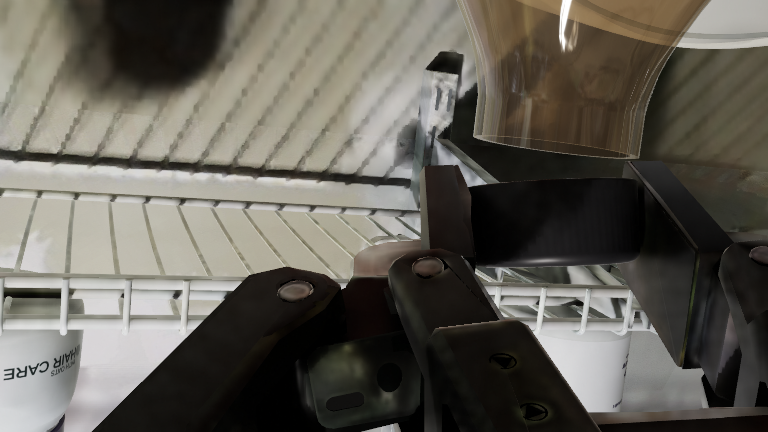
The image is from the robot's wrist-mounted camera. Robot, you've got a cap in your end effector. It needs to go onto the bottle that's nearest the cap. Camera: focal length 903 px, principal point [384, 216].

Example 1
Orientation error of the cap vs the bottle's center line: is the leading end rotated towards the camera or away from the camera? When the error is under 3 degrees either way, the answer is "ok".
away
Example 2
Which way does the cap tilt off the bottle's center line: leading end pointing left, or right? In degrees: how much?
left, 10.8 degrees
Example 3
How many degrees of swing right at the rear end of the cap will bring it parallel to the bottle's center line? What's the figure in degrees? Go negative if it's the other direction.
-10.8
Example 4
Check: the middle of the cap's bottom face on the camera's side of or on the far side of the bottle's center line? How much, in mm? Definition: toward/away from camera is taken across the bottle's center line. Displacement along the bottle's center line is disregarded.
Can't tell exactly from this view: somewhere between 7.0 mm to the far side and 17.0 mm to the far side. I'd look again from closer, or from another side.
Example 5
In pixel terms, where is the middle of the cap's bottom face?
[549, 184]
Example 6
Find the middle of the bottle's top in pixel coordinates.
[555, 146]
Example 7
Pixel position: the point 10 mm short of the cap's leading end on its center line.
[551, 241]
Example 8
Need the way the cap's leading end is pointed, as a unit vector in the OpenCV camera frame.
[-0.04, -1.00, 0.03]
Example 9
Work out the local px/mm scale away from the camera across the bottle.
0.4
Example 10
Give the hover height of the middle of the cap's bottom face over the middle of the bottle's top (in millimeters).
7.6 mm
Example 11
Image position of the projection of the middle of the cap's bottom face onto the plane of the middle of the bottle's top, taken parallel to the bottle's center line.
[555, 141]
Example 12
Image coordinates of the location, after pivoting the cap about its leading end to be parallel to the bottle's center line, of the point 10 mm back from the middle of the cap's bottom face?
[540, 239]
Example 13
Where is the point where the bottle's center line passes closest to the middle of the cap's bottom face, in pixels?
[548, 193]
